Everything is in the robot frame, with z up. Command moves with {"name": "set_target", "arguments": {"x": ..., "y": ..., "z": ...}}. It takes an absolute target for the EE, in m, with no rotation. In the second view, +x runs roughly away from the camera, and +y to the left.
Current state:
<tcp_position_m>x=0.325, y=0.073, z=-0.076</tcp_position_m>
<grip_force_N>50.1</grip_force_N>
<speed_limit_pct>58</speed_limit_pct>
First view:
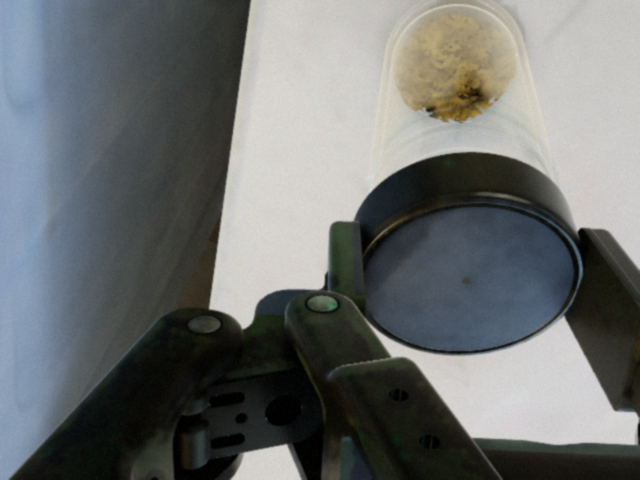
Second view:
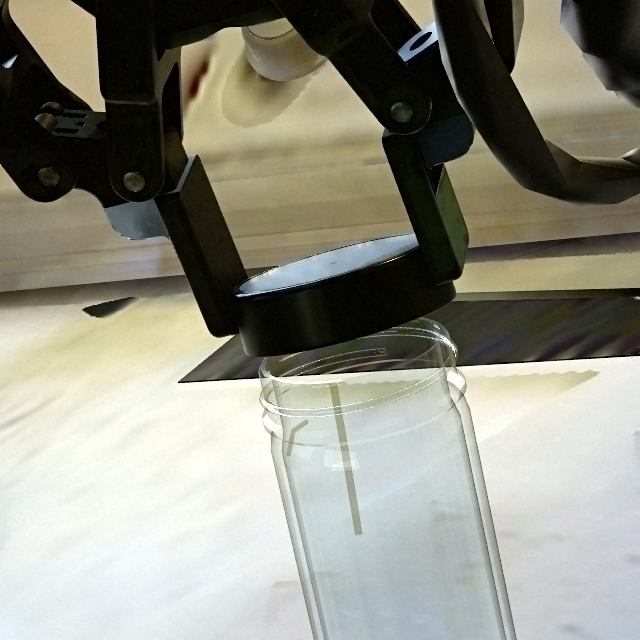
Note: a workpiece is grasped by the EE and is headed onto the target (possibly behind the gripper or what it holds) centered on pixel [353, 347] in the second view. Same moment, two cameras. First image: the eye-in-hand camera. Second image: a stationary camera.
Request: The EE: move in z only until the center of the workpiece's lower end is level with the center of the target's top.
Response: {"name": "set_target", "arguments": {"x": 0.325, "y": 0.073, "z": -0.082}}
